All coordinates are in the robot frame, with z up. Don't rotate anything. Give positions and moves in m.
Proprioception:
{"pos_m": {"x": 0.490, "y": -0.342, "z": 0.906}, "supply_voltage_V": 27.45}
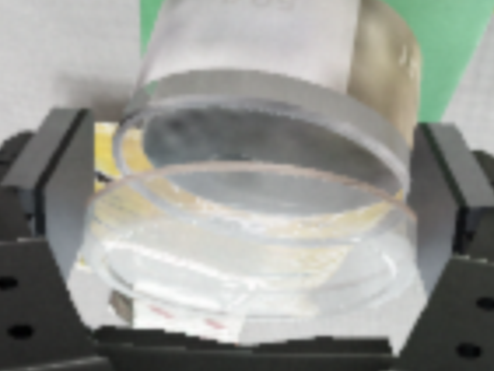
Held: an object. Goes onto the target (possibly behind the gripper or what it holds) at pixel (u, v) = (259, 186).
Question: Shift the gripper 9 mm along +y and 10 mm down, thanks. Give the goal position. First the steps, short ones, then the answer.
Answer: Now at {"x": 0.490, "y": -0.342, "z": 0.906}
Move by {"x": 0.000, "y": 0.009, "z": -0.010}
x: 0.490 + 0.000 = 0.490
y: -0.342 + 0.009 = -0.333
z: 0.906 - 0.010 = 0.896
So: {"x": 0.490, "y": -0.333, "z": 0.896}
